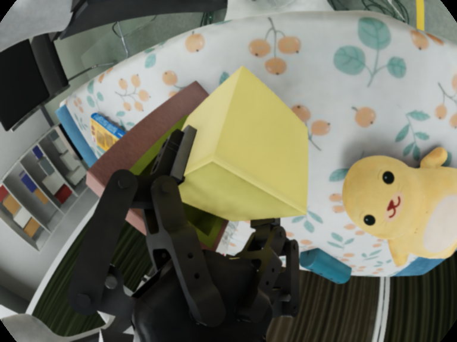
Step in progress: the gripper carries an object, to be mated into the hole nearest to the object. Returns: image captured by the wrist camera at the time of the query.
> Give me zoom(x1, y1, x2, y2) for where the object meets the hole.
zoom(40, 60, 310, 330)
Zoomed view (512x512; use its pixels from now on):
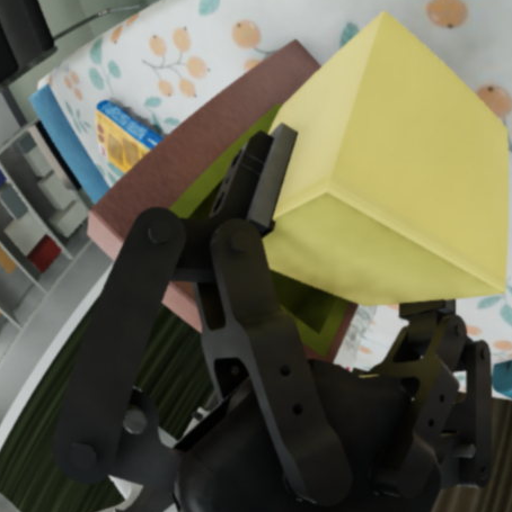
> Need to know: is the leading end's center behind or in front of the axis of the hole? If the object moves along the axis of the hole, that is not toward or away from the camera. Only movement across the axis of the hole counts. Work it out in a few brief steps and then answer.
Leading end at (319, 206), hole at (296, 220)
Gap along the axis ≈ 14.2 mm
Pushed straight in, it lands at (301, 215)
Its miss has a component of 6.7 px away from the viewer
Scale that way ≈ 1.69 px/mm
Offset = 6.7 / 1.69 = 4.0 mm
=> Behind
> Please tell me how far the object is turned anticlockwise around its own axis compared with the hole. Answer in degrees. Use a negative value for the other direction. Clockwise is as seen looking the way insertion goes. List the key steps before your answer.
Across its leading end, its midline runs from (249, 169) to (378, 237)
Matched to the hole, that would run from (261, 150) to (371, 256)
So it's rolled about 17° anticlockwise
=> 17
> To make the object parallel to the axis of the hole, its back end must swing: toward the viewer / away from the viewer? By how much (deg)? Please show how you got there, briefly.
If it were straight, the object would be seen about 42° from end-on
It's seen about 36° from end-on
Its back end leans 42 - 36 = 6° toward the viewer, so its leading end points away from the viewer
=> Away, 6°
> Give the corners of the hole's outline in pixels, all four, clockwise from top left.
(279, 118), (373, 219), (319, 334), (184, 221)
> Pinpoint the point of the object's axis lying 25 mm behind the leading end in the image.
(354, 190)
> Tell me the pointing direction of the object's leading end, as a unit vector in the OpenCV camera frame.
[-0.62, 0.24, 0.75]
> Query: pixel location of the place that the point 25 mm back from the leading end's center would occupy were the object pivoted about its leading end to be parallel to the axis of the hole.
(358, 188)
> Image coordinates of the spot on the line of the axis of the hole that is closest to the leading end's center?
(314, 211)
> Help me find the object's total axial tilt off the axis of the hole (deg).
6°
